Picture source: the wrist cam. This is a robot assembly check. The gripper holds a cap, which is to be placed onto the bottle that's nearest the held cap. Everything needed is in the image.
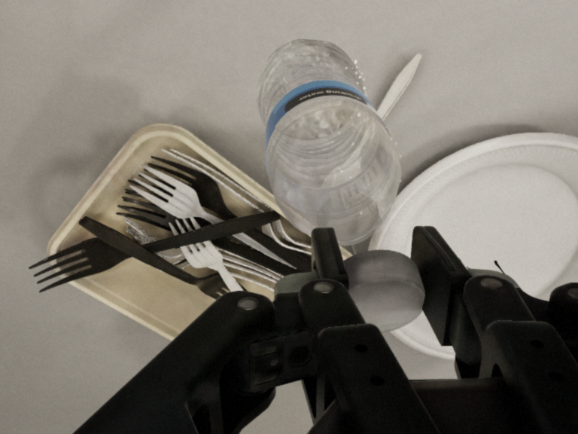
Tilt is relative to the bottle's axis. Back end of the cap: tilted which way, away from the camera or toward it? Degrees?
Away from the camera, 13°
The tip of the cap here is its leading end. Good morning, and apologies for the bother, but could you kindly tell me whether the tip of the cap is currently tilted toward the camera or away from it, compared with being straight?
Toward
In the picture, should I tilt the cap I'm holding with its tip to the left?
Yes
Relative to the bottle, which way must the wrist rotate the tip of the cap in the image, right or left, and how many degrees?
Left, 4 degrees
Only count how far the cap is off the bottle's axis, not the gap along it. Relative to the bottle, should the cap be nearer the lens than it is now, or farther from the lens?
Farther
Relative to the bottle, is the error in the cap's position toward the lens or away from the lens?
Toward the lens
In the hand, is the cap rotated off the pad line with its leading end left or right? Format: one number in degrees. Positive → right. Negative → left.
-1
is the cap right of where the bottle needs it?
yes
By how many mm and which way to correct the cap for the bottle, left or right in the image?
2 mm left
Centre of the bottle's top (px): (351,231)
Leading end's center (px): (372,278)
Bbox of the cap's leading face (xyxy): [327, 248, 418, 305]
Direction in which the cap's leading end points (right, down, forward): [-0.06, -0.70, 0.71]
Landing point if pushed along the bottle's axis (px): (355,226)
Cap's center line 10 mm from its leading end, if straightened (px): (379,298)
